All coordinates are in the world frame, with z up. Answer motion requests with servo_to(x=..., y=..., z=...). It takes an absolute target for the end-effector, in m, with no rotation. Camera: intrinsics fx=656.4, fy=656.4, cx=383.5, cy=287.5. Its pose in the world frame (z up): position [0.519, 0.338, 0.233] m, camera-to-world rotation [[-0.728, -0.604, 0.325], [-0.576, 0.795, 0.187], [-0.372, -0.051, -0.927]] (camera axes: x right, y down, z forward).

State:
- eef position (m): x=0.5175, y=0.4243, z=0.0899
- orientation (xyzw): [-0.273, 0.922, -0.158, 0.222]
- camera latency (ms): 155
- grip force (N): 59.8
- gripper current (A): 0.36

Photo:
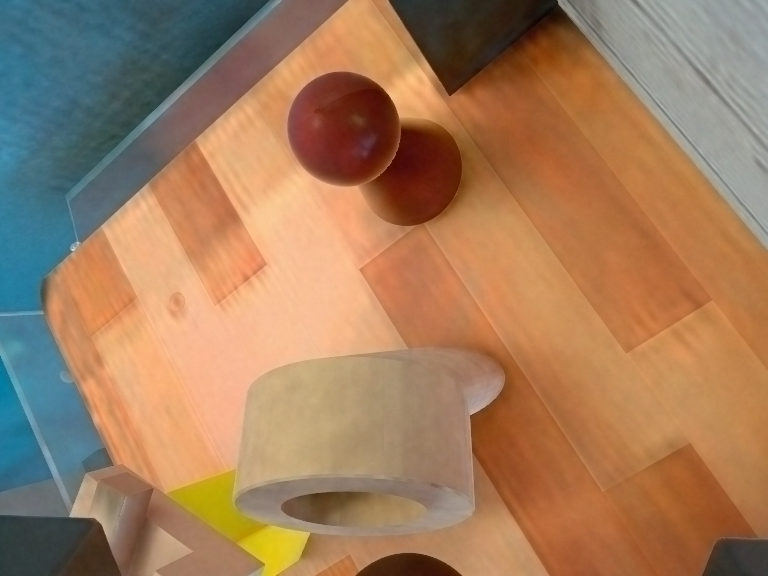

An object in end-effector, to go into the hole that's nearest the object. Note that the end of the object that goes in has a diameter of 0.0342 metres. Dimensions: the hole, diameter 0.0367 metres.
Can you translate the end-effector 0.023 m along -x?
servo_to(x=0.4945, y=0.4243, z=0.0899)
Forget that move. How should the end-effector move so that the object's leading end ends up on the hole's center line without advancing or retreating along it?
servo_to(x=0.5284, y=0.4358, z=0.0913)
